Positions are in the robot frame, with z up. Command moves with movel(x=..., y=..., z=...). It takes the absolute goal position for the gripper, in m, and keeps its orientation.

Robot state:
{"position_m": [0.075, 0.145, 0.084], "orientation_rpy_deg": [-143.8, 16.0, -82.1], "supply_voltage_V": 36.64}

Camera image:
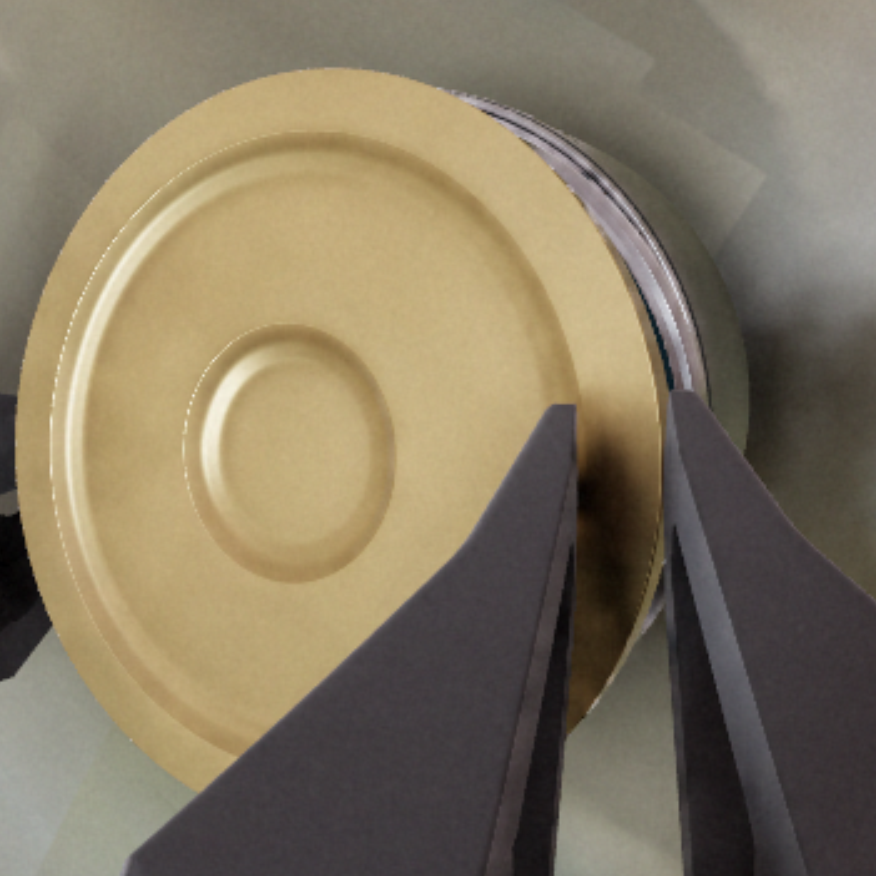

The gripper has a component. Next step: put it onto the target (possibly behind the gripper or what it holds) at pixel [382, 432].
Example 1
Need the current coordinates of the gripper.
[0.075, 0.145, 0.084]
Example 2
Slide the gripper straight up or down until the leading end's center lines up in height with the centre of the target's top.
movel(x=0.075, y=0.145, z=0.062)
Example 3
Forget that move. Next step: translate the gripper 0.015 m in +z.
movel(x=0.075, y=0.145, z=0.099)
